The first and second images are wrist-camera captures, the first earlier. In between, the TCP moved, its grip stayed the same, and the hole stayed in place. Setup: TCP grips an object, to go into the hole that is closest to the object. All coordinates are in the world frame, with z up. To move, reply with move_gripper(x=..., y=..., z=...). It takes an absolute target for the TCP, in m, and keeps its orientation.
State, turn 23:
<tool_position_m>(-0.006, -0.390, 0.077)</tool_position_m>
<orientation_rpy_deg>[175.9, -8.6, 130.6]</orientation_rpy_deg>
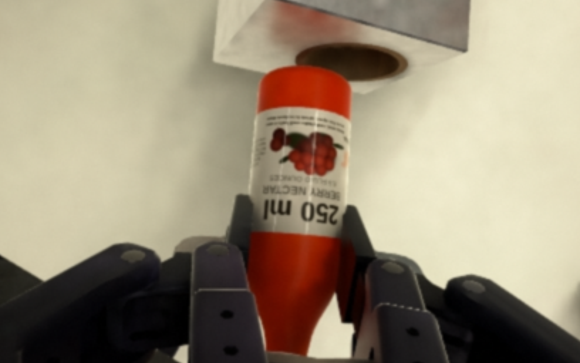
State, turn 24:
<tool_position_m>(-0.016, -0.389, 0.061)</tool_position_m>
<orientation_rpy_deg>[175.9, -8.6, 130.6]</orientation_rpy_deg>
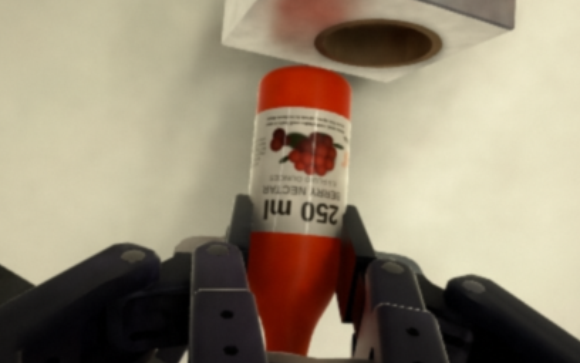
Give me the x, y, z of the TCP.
(-0.016, -0.389, 0.061)
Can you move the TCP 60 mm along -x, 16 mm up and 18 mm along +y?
move_gripper(x=-0.076, y=-0.371, z=0.077)
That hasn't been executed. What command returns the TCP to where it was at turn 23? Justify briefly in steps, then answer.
Now at (-0.016, -0.389, 0.061)
Move by (0.010, -0.001, 0.016)
x: -0.016 + 0.010 = -0.006
y: -0.389 - 0.001 = -0.390
z: 0.061 + 0.016 = 0.077
So: move_gripper(x=-0.006, y=-0.390, z=0.077)
